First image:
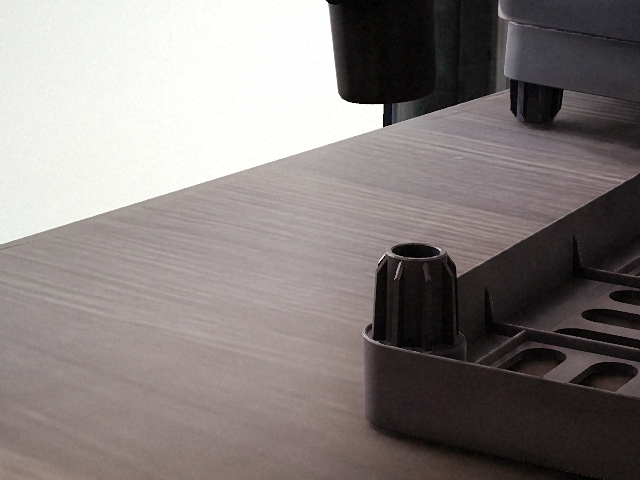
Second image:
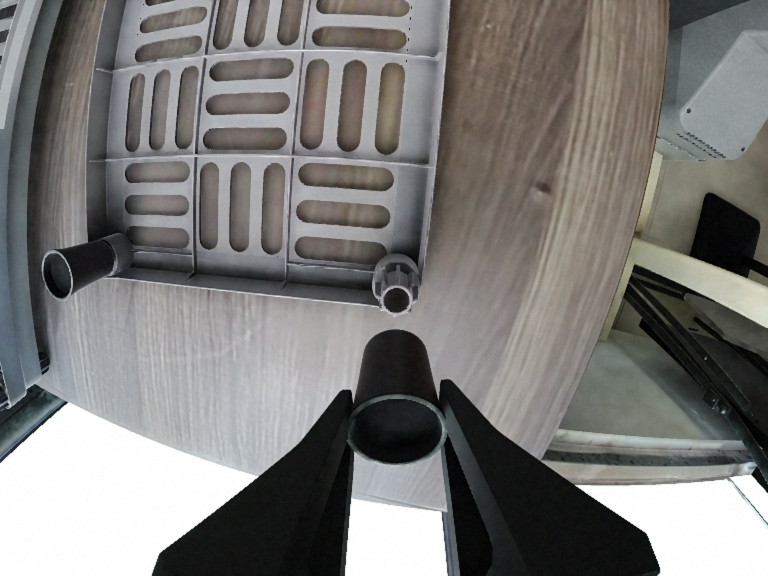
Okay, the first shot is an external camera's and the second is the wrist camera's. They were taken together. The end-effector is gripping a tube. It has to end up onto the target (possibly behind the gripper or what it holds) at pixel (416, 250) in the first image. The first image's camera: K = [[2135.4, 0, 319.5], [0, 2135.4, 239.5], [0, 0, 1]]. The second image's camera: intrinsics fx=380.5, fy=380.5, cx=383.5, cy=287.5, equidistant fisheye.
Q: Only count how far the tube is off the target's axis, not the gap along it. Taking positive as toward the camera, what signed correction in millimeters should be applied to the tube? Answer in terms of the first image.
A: +3.6 mm
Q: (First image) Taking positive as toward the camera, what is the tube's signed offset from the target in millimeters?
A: -3.6 mm
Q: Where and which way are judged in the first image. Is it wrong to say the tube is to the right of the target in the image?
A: Yes
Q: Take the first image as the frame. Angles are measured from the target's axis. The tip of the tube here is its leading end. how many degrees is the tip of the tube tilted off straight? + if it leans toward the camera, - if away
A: +2°
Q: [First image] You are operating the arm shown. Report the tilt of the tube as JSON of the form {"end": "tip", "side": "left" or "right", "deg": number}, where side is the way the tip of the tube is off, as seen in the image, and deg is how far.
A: {"end": "tip", "side": "right", "deg": 5}
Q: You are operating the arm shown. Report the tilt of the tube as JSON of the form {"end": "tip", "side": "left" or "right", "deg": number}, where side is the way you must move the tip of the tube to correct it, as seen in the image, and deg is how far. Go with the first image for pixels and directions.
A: {"end": "tip", "side": "left", "deg": 5}
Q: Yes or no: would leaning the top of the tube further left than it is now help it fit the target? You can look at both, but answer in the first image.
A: no
